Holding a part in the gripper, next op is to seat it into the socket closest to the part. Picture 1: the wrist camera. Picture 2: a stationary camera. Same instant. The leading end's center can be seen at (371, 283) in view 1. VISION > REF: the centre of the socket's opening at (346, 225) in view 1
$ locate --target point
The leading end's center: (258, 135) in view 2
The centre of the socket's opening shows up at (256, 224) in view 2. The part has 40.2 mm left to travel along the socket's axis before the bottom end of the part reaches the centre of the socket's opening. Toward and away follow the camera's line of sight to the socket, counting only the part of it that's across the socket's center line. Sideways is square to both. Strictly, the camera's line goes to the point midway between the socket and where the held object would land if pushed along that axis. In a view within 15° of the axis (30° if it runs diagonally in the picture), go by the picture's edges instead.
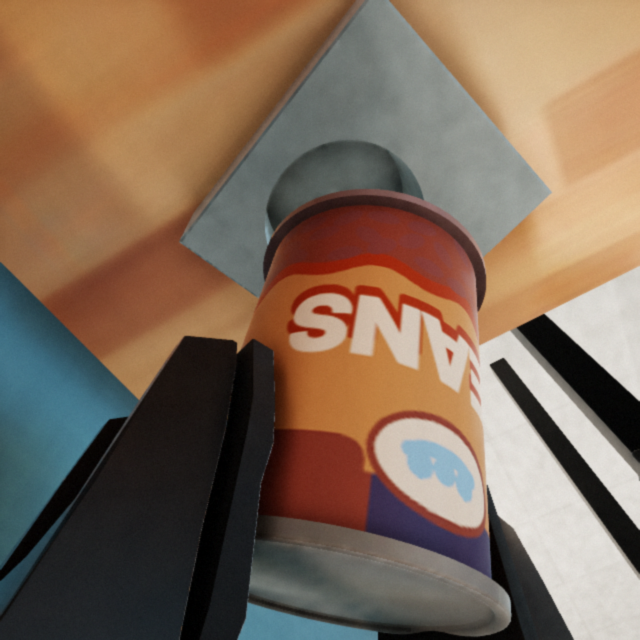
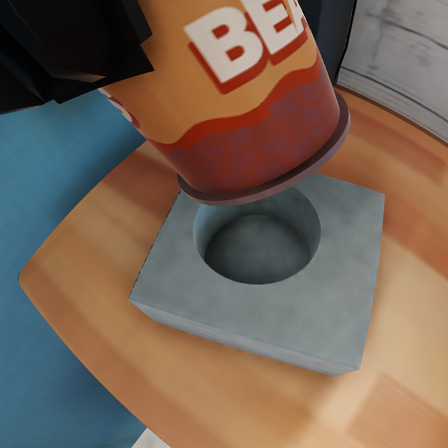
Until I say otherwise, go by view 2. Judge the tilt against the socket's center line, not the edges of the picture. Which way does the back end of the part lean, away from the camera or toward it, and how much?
Away from the camera, 5 degrees.

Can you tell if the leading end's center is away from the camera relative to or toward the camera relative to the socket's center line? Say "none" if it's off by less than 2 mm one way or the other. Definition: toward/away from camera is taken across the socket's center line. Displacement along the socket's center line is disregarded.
none

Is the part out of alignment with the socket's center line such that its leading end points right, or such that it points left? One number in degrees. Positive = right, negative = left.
+25

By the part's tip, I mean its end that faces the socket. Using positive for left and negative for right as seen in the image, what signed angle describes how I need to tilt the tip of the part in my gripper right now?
25°

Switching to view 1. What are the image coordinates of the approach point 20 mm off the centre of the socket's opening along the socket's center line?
(357, 250)

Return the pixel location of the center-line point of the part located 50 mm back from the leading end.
(333, 532)

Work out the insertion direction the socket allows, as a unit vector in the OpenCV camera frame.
[-0.09, -0.48, 0.87]

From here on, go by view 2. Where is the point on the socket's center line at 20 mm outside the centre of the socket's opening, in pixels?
(257, 188)

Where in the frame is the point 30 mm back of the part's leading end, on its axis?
(192, 33)

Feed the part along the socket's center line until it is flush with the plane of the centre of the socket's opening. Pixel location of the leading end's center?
(257, 223)

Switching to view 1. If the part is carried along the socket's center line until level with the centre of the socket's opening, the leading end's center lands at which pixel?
(344, 224)
